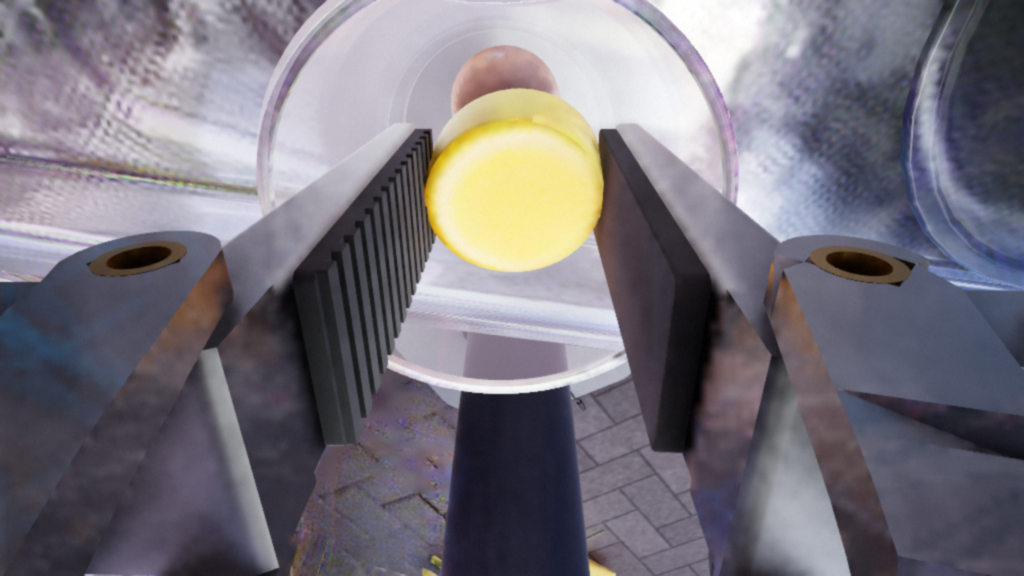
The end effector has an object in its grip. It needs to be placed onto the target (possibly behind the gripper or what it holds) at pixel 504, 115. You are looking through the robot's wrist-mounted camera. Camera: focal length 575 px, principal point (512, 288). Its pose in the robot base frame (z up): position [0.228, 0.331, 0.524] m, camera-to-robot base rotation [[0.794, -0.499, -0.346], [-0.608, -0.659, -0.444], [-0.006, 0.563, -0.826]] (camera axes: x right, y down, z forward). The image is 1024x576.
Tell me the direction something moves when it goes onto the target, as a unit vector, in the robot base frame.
[0.00, 0.00, -1.00]

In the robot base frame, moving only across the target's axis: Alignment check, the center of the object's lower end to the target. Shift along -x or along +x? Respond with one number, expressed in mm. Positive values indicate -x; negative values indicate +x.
-0.8

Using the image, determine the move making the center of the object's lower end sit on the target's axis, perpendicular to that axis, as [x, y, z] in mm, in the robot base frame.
[0.8, 5.1, 0.0]

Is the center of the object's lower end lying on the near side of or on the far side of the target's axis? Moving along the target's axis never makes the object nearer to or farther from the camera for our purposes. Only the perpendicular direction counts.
far side

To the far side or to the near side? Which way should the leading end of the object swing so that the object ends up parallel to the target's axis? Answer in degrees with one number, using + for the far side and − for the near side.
6.9

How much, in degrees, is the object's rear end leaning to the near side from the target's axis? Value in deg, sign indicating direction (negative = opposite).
-6.9

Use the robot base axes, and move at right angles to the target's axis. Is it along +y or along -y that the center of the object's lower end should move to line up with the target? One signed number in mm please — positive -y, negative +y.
-5.1

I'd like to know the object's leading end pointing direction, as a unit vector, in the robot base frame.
[0.07, 0.09, -0.99]

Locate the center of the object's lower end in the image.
(515, 166)

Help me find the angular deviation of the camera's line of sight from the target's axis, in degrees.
17.6°

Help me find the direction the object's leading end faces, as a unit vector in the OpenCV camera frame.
[0.01, -0.66, 0.75]

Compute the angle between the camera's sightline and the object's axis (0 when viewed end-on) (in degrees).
29.2°

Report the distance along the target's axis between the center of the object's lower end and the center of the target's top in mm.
16.7 mm

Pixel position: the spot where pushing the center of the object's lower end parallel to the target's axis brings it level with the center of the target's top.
(515, 136)
